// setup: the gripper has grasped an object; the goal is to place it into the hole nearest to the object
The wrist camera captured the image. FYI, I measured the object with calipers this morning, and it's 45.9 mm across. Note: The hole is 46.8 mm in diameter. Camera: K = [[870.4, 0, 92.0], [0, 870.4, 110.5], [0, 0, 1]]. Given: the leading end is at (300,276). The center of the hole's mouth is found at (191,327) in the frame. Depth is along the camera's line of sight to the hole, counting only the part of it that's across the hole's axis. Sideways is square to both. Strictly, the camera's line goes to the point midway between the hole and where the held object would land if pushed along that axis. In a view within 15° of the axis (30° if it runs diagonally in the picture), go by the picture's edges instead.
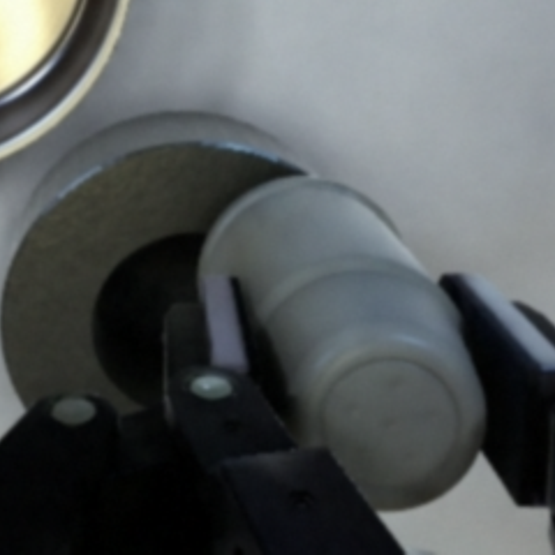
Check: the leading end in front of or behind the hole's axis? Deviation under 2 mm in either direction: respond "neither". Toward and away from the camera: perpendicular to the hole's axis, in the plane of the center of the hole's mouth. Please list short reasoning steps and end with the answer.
Leading end at (300,276), hole at (191,327)
Gap along the axis ≈ 4.7 mm
Pushed straight in, it lands at (295,267)
Its miss has a component of 18.1 px toward the viewer
Scale that way ≈ 3.97 px/mm
Offset = 18.1 / 3.97 = 4.6 mm
Answer: In front
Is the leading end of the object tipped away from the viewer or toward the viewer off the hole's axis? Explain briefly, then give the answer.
If it were straight, the object would be seen about 28° from end-on
It's seen about 19° from end-on
Its tail end leans 28 - 19 = 9° toward the viewer, so its leading end points away from the viewer
Answer: Away
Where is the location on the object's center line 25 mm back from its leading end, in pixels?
(323,314)
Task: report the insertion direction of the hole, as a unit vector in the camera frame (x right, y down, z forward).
[-0.01, -0.24, 0.97]
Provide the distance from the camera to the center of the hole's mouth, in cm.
21.0 cm
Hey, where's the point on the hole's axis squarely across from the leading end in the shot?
(194,336)
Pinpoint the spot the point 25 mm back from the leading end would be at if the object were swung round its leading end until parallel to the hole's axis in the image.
(332,330)
